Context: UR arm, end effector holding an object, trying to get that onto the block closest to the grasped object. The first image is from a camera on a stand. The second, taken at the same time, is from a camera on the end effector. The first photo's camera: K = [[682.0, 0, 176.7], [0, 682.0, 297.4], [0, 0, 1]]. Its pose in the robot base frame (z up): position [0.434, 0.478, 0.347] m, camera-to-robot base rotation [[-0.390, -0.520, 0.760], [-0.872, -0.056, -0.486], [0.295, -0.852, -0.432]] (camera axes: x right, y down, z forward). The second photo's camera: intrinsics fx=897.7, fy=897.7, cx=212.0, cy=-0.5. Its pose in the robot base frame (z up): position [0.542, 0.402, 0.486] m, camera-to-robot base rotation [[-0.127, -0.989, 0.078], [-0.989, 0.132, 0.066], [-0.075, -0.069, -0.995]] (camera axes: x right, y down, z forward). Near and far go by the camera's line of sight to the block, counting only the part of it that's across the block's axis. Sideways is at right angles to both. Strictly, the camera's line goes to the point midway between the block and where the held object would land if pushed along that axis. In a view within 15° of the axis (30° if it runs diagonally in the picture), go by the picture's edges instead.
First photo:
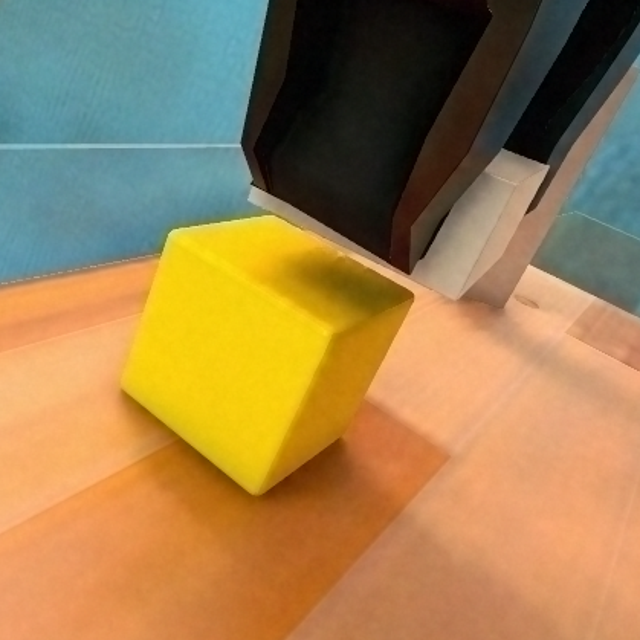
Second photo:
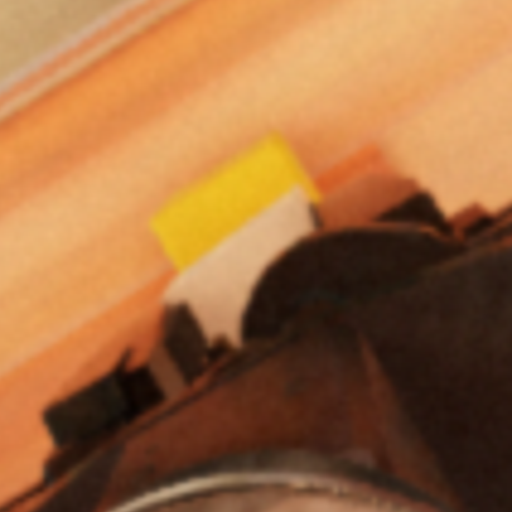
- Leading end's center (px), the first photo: (380, 230)

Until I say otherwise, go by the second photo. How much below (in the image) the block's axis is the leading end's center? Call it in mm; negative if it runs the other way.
6.9

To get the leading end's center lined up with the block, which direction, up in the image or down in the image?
Up
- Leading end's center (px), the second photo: (284, 297)
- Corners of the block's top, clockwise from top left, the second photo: (145, 221), (276, 137), (362, 272), (228, 356)
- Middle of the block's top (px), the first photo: (298, 261)

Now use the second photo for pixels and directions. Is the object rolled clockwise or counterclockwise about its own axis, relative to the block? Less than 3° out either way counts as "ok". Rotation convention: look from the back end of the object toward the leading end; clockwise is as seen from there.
Counterclockwise

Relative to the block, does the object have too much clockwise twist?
No.
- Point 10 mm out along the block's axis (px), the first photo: (324, 201)
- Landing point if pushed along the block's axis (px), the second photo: (284, 284)
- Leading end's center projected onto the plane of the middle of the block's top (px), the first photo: (353, 289)

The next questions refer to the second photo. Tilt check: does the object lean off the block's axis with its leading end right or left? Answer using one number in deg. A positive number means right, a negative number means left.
1
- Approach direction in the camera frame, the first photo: [-0.30, 0.85, 0.43]
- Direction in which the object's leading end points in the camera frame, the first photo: [-0.27, 0.86, 0.43]

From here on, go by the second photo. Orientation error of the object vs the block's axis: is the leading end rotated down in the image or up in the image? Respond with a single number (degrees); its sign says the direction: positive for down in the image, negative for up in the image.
0

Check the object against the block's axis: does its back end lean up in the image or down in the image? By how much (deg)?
0°
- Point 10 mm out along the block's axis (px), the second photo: (251, 258)
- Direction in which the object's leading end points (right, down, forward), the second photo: [0.10, 0.08, 0.99]
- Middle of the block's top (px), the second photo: (252, 246)

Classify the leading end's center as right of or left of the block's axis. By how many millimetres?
Right, 6.0 mm

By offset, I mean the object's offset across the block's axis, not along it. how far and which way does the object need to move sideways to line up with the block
6.0 mm left
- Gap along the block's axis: 9.6 mm
